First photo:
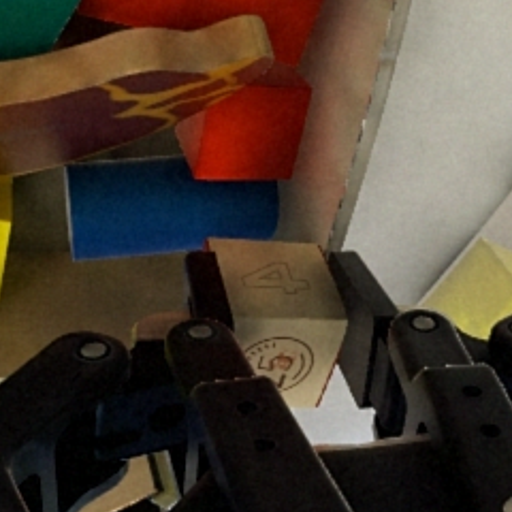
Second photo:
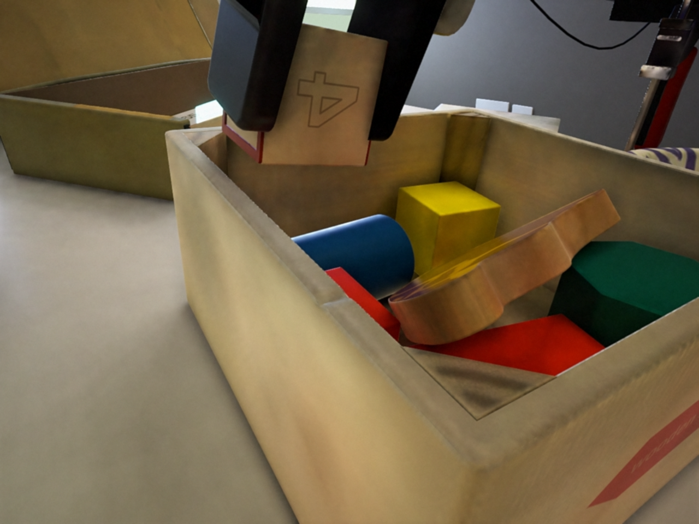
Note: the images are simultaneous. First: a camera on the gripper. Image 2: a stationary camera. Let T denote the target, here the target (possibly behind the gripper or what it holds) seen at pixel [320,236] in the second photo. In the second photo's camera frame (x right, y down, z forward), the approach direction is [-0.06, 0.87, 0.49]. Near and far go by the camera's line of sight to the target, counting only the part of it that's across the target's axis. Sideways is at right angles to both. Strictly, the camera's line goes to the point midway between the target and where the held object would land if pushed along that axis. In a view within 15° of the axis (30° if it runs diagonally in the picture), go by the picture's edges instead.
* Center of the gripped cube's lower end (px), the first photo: x=251, y=285
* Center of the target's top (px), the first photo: x=178, y=232
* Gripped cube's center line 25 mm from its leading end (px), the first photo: x=268, y=352
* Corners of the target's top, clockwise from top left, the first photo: x=71, y=225, x=281, y=206, x=277, y=237, x=72, y=256
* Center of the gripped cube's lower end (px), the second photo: x=292, y=148
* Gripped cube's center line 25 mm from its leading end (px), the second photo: x=305, y=45
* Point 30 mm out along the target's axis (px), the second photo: x=323, y=142
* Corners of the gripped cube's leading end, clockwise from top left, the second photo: x=220, y=131, x=317, y=136, x=367, y=167, x=259, y=165
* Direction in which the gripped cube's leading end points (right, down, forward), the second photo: [-0.18, 0.88, 0.45]
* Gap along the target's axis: 30.6 mm
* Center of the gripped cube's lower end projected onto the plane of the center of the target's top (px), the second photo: x=292, y=251
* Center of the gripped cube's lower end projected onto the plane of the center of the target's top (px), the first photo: x=221, y=218
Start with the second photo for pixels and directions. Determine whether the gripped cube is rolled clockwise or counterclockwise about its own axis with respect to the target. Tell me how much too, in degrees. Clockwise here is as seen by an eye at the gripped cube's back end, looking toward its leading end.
Clockwise, 7 deg
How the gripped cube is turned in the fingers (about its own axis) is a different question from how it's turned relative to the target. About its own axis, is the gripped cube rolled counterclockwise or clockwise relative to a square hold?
Clockwise
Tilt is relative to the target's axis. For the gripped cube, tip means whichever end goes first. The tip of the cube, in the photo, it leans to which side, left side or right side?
left
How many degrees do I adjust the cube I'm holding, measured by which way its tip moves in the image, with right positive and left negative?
7°
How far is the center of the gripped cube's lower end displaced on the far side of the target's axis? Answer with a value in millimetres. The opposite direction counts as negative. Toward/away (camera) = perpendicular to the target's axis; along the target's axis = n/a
-9.8
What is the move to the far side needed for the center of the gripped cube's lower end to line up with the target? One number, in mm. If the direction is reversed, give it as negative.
9.8
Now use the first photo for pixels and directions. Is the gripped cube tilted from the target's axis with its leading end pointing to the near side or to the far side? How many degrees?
Far side, 5 deg
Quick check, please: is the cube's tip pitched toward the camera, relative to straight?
No
